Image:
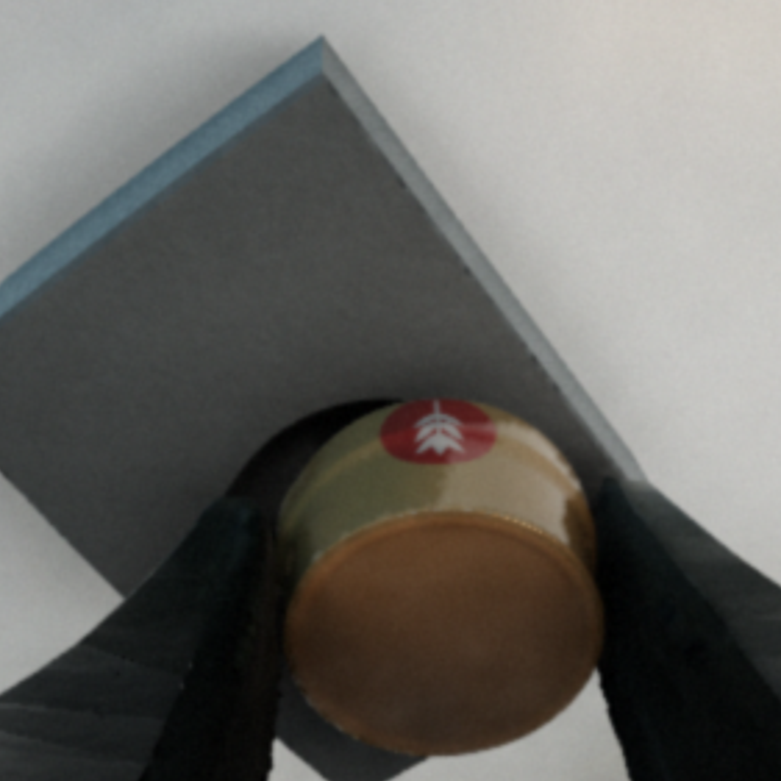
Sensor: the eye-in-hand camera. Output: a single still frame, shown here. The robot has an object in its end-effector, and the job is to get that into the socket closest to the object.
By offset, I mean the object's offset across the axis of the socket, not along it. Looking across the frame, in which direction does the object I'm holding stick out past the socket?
To the right.
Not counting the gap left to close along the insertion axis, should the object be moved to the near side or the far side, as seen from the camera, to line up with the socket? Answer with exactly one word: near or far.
far
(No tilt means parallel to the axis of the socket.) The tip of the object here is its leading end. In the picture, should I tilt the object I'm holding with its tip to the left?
Yes
